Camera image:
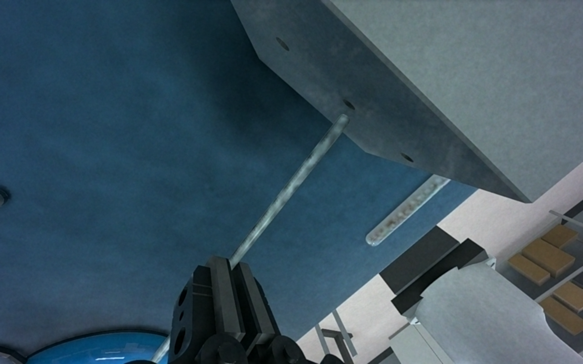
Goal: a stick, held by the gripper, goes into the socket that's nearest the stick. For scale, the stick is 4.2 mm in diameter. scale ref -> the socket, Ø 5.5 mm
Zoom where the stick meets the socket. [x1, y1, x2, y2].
[250, 50, 370, 170]
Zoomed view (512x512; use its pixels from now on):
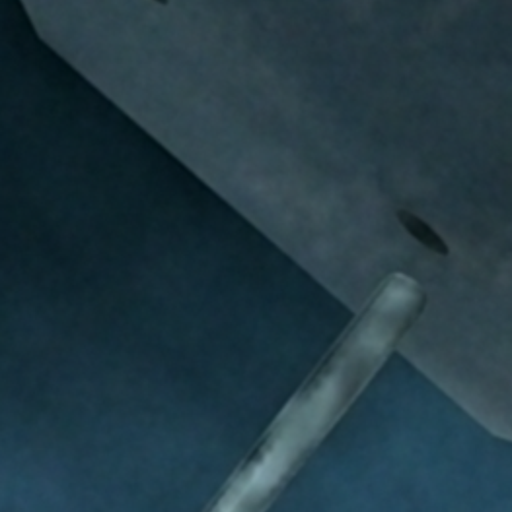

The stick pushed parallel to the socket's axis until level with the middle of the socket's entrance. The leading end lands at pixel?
(436, 255)

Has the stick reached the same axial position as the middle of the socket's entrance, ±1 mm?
No

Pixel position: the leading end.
(413, 283)

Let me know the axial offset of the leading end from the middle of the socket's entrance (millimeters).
2.8 mm

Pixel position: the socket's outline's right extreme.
(448, 254)

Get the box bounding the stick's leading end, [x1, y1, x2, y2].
[393, 267, 434, 299]

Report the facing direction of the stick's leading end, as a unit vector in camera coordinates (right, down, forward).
[0.60, -0.77, -0.21]

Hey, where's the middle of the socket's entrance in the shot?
(421, 232)

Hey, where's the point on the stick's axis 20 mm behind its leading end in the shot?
(264, 472)

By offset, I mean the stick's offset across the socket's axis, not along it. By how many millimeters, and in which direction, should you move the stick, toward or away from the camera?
2.6 mm toward the camera

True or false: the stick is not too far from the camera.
False

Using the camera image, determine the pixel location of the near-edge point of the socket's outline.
(427, 224)
